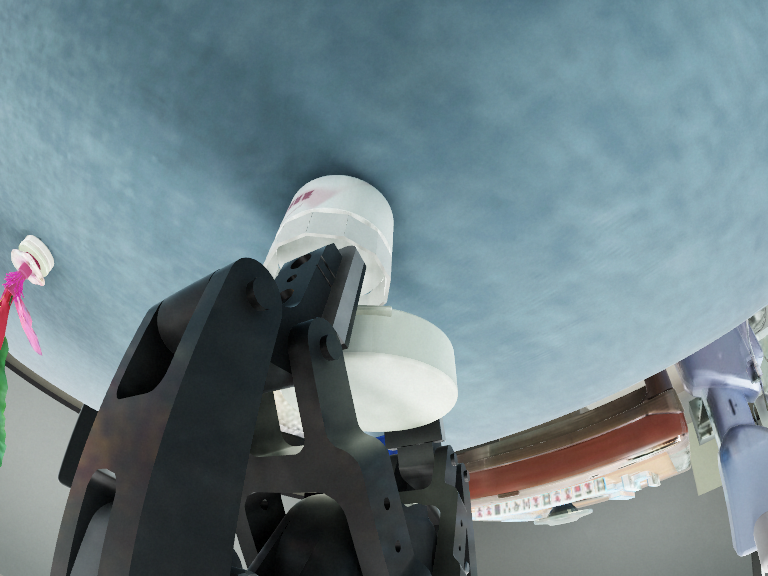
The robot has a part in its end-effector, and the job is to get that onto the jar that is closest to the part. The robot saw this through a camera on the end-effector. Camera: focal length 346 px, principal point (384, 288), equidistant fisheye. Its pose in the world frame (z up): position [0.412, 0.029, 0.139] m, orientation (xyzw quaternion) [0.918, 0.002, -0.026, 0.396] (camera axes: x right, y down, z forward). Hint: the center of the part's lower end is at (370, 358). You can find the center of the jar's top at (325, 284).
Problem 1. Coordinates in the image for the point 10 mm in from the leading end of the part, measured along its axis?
(369, 385)
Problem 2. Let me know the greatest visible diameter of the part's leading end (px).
164
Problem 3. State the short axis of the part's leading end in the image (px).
89
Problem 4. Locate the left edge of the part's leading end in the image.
(289, 346)
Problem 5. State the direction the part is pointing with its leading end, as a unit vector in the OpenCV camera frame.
[0.03, -0.72, 0.69]
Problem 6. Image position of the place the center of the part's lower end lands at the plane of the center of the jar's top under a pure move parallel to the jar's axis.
(377, 283)
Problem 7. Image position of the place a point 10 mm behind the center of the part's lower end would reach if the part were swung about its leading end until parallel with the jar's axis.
(368, 385)
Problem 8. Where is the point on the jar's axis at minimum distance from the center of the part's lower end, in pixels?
(309, 357)
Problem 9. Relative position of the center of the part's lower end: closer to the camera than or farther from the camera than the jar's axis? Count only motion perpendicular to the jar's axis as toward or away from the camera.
closer
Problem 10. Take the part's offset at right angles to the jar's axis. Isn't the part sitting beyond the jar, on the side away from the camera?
No
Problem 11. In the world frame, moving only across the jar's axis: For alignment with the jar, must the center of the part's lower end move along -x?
yes
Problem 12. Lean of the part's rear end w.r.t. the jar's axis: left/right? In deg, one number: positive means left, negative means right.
-1
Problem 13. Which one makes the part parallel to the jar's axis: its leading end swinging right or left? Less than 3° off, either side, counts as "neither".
neither
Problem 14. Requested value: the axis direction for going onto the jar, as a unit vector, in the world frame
[0.00, 0.00, -1.00]
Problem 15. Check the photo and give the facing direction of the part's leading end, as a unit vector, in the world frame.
[-0.02, -0.01, -1.00]
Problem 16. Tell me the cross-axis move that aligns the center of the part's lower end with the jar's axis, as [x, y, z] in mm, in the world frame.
[-20.8, -1.1, 0.0]
